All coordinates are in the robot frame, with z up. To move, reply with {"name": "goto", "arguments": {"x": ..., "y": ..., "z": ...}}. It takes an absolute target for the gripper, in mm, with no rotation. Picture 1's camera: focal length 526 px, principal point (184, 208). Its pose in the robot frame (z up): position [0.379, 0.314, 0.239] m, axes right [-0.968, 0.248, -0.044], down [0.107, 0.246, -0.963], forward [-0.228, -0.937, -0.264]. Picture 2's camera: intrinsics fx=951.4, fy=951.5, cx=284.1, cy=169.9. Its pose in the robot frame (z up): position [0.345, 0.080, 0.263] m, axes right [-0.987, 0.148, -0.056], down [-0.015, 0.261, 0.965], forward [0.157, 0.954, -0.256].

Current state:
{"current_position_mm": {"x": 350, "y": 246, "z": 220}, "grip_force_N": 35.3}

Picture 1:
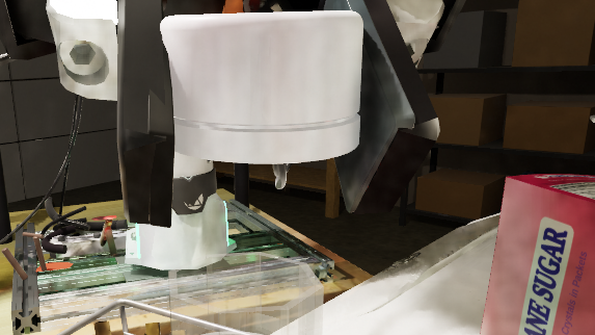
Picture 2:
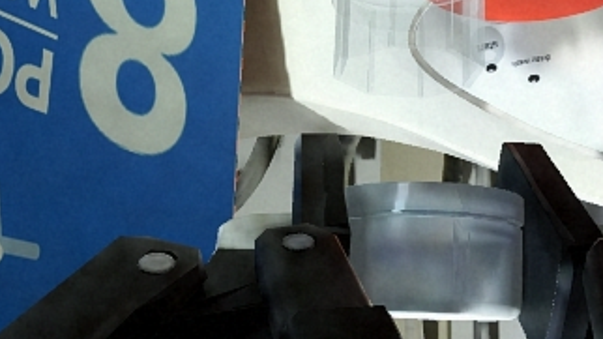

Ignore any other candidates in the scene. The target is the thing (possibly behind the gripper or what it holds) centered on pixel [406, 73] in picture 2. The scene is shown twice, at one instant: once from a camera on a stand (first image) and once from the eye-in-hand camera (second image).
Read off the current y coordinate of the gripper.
246 mm
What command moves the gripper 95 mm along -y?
{"name": "goto", "arguments": {"x": 350, "y": 151, "z": 220}}
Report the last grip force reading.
35.3 N
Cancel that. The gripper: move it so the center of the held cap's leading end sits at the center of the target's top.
{"name": "goto", "arguments": {"x": 354, "y": 249, "z": 197}}
